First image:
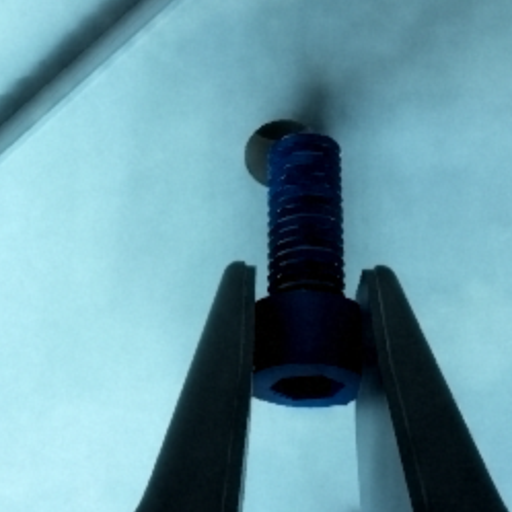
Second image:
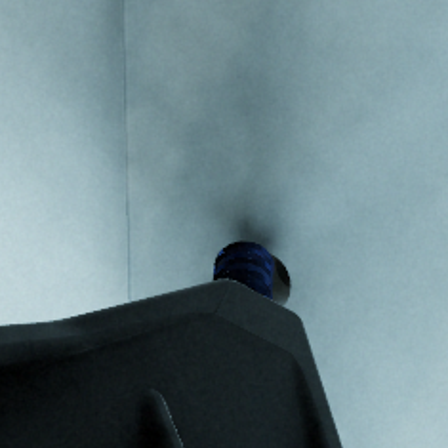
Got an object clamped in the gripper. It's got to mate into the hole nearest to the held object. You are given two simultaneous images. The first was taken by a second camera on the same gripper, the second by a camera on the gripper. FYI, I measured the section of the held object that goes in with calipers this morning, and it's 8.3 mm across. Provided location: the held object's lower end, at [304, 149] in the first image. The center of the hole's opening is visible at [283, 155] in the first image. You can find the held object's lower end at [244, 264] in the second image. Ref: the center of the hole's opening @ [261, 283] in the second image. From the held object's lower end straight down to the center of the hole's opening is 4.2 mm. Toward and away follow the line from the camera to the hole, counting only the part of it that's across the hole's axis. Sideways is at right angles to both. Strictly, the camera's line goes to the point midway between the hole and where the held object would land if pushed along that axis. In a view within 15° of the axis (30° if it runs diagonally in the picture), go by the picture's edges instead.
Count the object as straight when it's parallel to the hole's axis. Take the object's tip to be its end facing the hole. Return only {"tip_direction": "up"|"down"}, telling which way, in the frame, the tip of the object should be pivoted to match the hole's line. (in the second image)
{"tip_direction": "down"}

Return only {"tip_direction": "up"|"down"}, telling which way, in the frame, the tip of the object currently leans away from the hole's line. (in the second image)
{"tip_direction": "up"}

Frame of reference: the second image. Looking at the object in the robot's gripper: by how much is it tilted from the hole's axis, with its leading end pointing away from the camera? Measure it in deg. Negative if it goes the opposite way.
11

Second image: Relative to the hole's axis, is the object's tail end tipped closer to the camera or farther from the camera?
Closer
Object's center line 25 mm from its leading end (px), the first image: [305, 356]
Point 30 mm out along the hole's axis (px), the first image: [298, 291]
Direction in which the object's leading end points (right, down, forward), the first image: [0.03, -0.83, 0.55]
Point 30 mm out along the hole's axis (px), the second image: [151, 334]
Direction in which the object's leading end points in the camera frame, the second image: [0.05, -0.60, 0.80]
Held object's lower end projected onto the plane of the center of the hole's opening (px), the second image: [257, 258]
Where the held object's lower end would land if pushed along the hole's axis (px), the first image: [302, 133]
